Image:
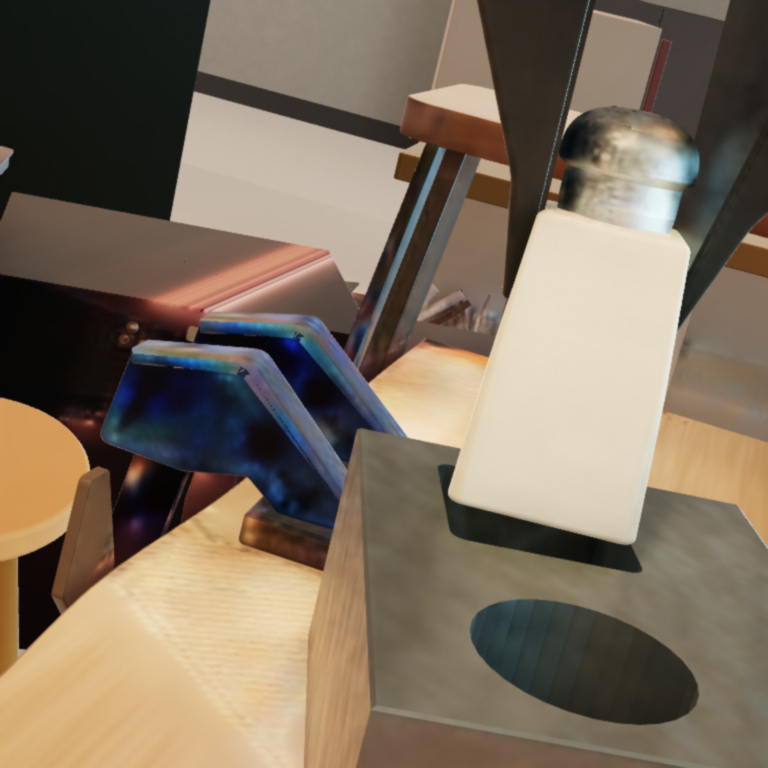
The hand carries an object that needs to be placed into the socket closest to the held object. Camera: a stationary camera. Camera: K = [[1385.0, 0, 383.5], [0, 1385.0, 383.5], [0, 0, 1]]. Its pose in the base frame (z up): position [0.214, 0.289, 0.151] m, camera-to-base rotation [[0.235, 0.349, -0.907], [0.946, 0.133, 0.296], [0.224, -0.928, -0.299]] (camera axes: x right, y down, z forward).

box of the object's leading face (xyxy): [445, 452, 634, 549]
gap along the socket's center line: 4.3 mm
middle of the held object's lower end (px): (541, 497)
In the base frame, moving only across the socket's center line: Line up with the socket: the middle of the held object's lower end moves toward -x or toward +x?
-x
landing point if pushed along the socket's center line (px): (536, 517)
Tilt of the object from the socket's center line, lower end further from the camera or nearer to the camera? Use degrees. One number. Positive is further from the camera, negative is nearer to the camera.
-4
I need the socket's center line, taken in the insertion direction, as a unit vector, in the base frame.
[0.00, 0.00, -1.00]
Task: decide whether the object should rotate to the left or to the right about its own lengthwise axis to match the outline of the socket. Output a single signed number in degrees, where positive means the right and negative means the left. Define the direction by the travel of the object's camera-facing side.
11
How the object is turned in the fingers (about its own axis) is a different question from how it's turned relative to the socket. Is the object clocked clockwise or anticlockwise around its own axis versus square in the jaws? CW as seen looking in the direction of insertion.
clockwise
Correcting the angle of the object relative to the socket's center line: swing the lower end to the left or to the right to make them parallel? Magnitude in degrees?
1 degree left
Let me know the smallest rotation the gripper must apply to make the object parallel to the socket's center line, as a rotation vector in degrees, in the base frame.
[0, 4, 0]
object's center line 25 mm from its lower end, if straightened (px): (575, 379)
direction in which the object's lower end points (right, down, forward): [-0.21, 0.95, 0.23]
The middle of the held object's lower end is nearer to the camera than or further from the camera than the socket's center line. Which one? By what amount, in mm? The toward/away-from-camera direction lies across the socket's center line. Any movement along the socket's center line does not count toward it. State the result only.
0.7 mm nearer
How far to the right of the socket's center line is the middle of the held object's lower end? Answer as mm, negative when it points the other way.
0.3
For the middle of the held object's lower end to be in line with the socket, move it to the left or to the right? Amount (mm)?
0.3 mm left
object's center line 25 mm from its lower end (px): (573, 376)
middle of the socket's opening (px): (535, 515)
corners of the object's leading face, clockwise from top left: (461, 452), (628, 493), (634, 549), (445, 501)
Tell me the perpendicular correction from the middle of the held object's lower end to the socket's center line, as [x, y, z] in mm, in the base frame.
[-0.8, 0.0, 0.0]
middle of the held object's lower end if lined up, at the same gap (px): (540, 496)
